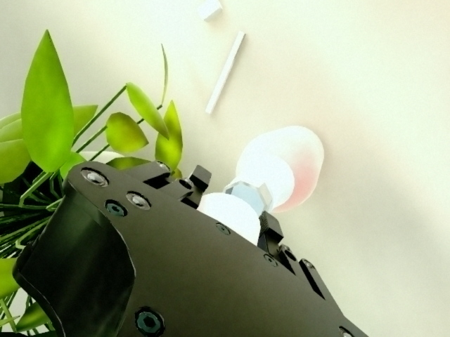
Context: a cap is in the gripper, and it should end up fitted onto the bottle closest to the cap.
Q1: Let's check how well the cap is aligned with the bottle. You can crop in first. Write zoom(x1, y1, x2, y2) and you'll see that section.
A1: zoom(150, 150, 290, 290)
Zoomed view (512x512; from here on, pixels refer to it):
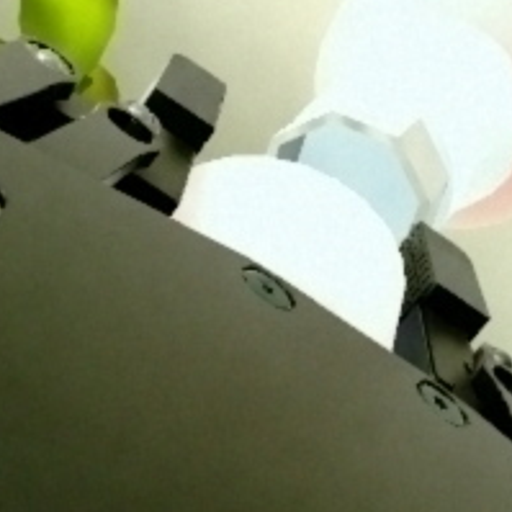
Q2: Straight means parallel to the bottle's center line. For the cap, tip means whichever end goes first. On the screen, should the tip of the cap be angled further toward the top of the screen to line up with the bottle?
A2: No
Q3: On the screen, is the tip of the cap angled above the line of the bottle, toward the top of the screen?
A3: Yes
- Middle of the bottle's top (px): (338, 201)
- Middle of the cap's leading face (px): (272, 265)
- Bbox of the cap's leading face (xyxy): [145, 156, 405, 363]
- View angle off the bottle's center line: 24°
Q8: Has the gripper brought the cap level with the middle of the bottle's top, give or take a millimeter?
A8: No
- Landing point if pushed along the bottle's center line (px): (338, 201)
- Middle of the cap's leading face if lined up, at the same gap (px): (273, 266)
